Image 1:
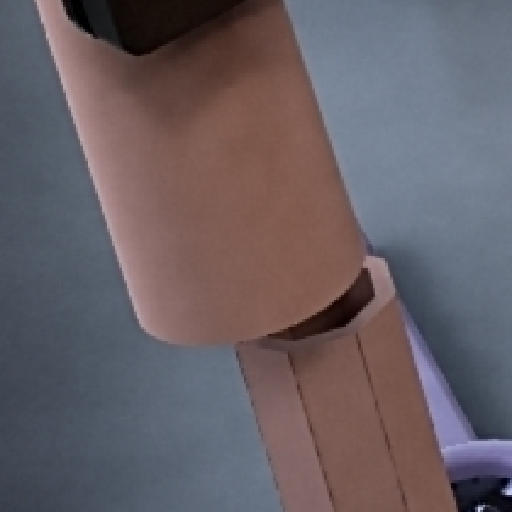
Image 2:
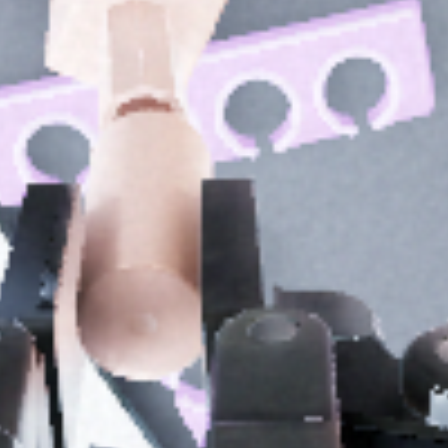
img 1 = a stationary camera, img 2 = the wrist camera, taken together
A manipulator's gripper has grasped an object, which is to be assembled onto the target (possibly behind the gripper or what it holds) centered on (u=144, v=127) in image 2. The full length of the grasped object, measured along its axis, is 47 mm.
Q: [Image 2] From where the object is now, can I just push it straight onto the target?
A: No. Tilt the object's back end 4° right, pivoting on its leading end. Shift the object 0.44 cm closer to the camera. Then push it straight on.
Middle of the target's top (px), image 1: (309,300)
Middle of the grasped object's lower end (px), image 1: (250,280)
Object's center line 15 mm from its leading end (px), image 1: (195,109)
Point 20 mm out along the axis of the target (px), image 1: (244,79)
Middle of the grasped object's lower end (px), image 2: (151,165)
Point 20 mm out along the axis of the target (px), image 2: (149,183)
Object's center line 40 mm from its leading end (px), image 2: (143,297)
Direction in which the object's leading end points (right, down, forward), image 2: [0.01, -0.22, 0.97]
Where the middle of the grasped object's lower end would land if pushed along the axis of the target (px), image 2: (150,153)
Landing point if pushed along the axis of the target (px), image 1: (265,329)
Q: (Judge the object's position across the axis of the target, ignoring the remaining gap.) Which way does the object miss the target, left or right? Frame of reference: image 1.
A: left
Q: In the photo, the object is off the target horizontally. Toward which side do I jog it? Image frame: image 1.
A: The right side
